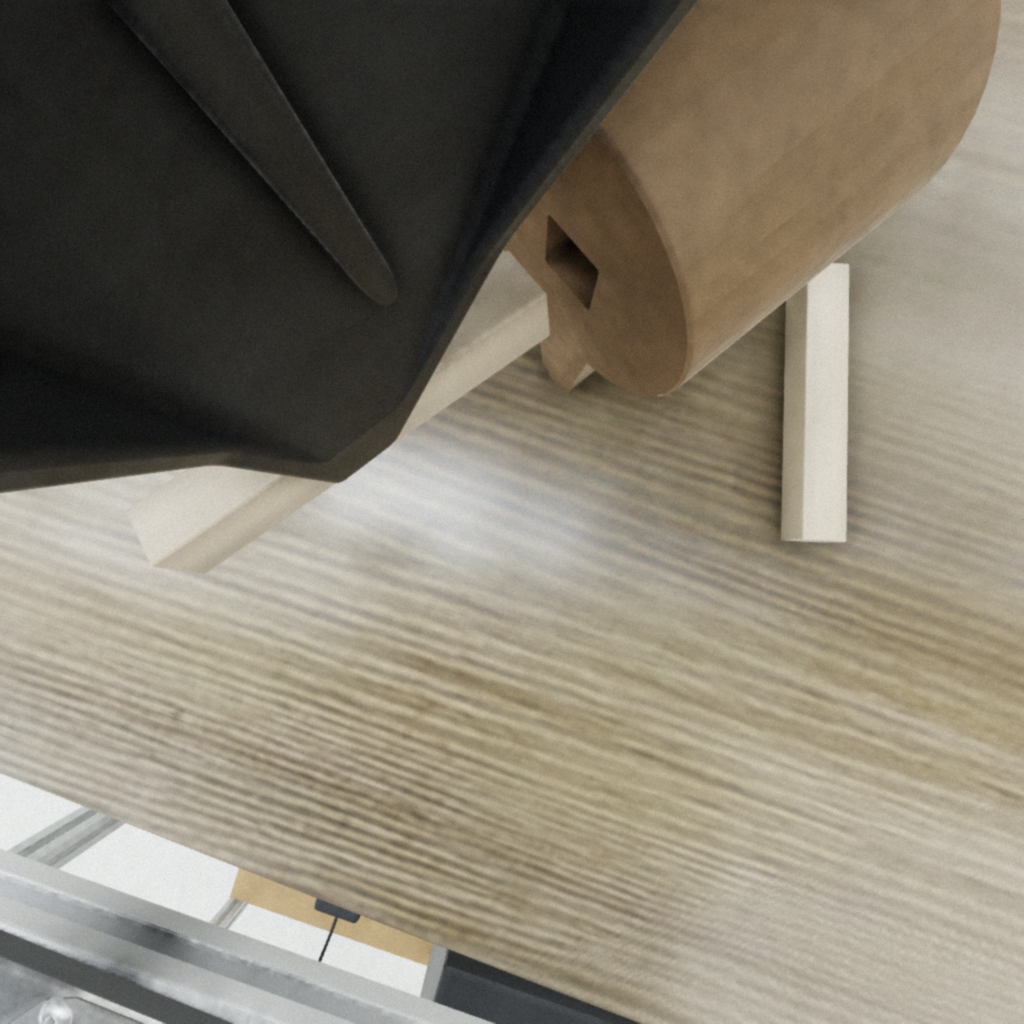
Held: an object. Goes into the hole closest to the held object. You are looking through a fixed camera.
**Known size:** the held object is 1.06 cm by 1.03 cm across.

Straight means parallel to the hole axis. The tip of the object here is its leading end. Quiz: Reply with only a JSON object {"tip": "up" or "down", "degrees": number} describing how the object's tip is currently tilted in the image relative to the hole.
{"tip": "down", "degrees": 3.9}
